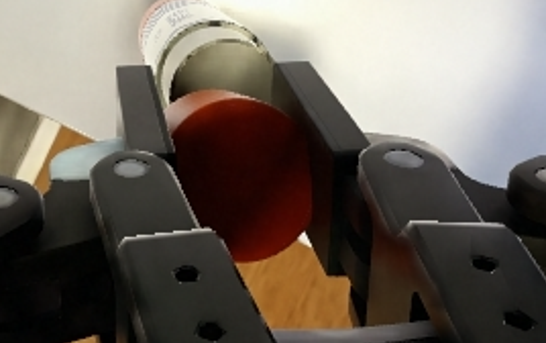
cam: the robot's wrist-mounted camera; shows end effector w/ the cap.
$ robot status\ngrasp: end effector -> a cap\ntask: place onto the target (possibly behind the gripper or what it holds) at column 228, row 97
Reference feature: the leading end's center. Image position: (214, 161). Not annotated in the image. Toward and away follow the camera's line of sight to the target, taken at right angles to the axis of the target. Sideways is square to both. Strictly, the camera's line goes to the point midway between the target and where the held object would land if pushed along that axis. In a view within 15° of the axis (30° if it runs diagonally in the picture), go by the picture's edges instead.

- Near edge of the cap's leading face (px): (176, 100)
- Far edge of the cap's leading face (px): (252, 222)
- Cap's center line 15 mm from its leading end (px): (229, 172)
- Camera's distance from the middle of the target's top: 17.7 cm
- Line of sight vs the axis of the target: 14 degrees

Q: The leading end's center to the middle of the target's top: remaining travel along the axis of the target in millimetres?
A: Can't tell exactly when looking along the axis: roughly 3 to 22 mm. A side view would help.
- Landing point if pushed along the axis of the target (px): (209, 152)

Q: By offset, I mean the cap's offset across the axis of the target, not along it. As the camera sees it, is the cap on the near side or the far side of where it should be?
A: the far side

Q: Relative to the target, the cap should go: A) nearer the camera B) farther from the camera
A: A

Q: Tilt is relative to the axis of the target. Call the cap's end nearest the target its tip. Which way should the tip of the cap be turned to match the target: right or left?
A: Right

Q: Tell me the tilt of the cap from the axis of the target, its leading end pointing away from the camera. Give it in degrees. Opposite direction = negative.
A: 5

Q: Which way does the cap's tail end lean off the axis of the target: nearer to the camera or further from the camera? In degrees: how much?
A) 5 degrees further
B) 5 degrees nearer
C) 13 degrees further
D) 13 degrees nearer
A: B

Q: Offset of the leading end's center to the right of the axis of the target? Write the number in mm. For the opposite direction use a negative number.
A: -8.8

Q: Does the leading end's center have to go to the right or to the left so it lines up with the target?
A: Right
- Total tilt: 8 degrees
